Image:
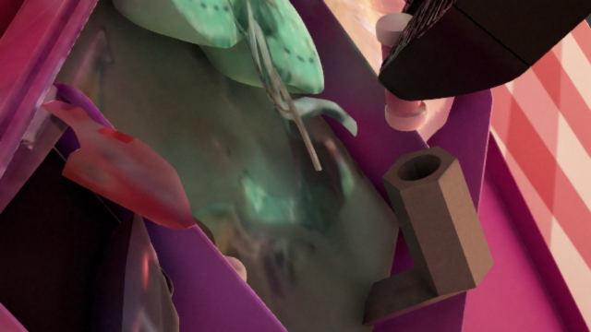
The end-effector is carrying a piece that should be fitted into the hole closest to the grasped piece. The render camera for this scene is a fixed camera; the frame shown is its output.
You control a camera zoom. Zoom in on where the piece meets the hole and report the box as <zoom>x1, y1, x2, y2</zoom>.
<zoom>250, 0, 530, 280</zoom>
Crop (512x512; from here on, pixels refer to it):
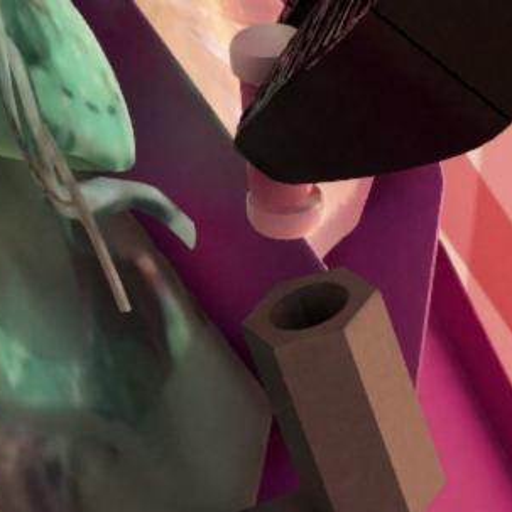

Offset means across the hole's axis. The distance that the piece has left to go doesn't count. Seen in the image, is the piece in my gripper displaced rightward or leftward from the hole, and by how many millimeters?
Rightward, 1.4 mm

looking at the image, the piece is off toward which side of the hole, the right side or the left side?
the right side

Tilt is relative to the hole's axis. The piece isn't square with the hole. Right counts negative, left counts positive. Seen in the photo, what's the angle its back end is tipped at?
-15°

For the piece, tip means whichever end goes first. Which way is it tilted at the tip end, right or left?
left

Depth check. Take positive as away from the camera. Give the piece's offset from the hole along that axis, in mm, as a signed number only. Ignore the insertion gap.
-1.1

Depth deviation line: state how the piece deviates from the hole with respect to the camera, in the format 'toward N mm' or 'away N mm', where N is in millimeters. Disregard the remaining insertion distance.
toward 1.1 mm

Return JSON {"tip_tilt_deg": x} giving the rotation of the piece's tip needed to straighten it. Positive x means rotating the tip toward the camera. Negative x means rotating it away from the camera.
{"tip_tilt_deg": 6}

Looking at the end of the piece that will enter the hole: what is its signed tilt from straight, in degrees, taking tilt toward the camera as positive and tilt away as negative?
-6°
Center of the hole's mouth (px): [308, 306]
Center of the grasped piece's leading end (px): [287, 221]
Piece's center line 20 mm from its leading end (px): [282, 115]
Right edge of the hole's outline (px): [349, 291]
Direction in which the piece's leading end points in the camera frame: [0.08, 0.83, 0.55]
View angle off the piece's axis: 58°
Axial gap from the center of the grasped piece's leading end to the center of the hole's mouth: 1.71 cm
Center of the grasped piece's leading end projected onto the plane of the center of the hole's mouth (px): [318, 306]
